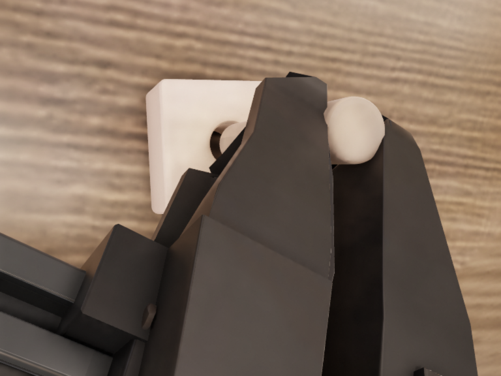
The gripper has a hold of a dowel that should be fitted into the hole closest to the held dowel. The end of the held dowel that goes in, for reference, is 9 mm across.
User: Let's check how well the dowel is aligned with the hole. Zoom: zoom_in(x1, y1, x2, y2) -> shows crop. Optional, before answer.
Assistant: zoom_in(160, 100, 260, 200)
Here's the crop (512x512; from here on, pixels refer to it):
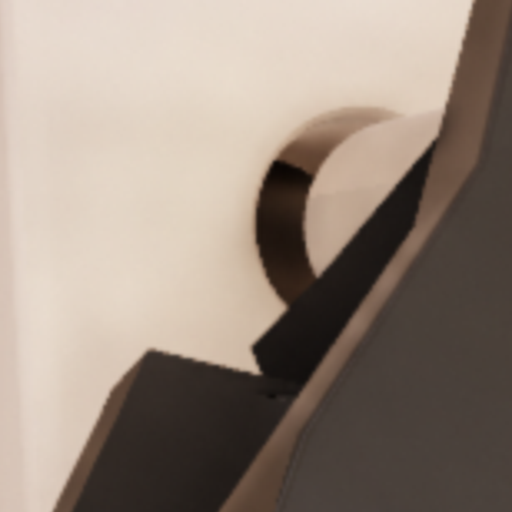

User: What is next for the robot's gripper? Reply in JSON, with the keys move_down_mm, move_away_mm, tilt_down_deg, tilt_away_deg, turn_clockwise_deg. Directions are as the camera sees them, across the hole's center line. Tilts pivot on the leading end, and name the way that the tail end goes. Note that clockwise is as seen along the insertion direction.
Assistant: {"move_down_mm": -0.5, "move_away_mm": -0.7, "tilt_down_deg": -2, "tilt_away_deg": 3, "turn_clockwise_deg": 0}

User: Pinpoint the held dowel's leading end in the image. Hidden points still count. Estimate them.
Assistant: x=405, y=228

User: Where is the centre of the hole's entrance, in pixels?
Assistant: x=370, y=226

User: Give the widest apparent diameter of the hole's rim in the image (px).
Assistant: 238

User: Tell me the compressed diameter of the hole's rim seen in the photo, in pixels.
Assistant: 218

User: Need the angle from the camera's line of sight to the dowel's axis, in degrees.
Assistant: 18

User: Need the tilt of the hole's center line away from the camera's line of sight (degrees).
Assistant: 21

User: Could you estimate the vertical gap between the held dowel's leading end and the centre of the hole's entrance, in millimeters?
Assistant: 2

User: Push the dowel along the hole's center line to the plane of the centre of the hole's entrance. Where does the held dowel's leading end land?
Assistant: x=387, y=233

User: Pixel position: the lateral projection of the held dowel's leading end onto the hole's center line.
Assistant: x=387, y=221

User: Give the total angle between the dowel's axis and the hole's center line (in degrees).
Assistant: 4
